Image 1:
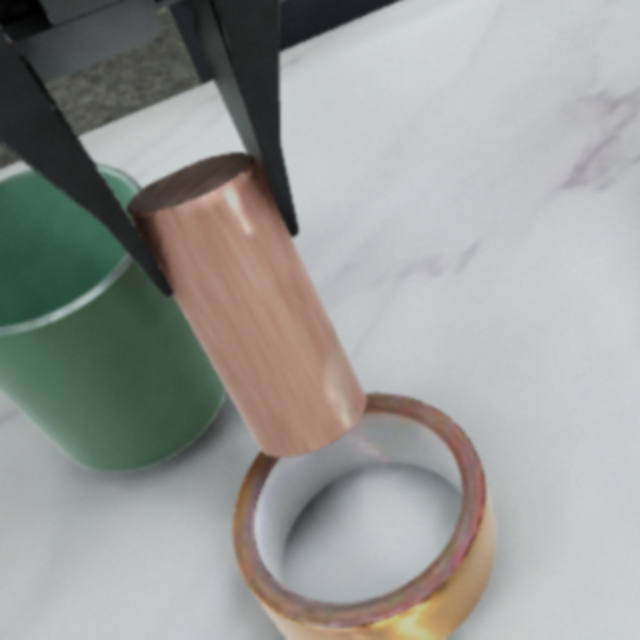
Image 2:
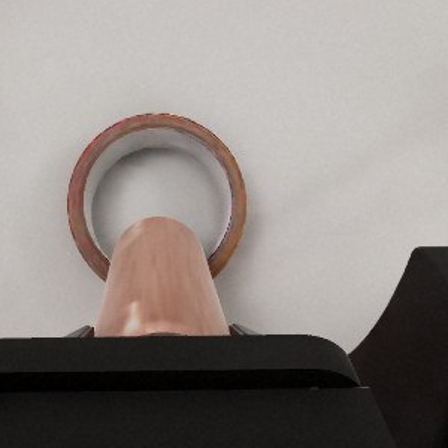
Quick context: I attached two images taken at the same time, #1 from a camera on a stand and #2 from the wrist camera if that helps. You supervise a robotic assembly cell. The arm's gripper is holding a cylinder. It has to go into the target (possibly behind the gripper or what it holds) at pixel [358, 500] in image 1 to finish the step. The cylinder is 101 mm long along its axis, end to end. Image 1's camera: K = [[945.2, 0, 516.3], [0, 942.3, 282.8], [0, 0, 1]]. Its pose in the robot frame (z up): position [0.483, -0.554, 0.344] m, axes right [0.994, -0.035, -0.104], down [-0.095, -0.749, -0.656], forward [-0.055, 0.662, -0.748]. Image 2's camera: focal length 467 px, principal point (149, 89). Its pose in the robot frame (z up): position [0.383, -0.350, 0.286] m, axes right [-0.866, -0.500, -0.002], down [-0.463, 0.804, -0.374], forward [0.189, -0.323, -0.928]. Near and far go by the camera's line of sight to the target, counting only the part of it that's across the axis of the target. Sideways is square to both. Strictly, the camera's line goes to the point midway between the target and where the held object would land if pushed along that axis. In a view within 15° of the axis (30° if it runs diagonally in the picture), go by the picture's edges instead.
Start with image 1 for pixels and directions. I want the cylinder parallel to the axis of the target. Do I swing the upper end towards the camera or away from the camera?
Towards
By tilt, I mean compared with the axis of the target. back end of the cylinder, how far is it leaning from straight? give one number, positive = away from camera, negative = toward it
+22°
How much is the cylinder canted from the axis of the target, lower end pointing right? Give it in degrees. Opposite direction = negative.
1
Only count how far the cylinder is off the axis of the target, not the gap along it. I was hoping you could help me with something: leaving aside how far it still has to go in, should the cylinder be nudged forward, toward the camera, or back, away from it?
forward
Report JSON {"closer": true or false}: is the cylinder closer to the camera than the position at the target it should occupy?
{"closer": false}
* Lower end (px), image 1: (312, 419)
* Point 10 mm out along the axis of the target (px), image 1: (351, 486)
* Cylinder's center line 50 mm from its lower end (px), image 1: (257, 309)
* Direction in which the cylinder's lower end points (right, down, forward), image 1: [0.28, 0.84, 0.46]
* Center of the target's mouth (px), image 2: (157, 200)
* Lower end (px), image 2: (158, 262)
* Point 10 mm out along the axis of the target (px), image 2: (157, 197)
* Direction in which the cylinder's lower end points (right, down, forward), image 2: [0.01, 0.00, 1.00]
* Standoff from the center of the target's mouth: 16 mm
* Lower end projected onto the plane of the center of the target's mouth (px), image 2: (158, 263)
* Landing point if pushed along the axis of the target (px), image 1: (323, 441)
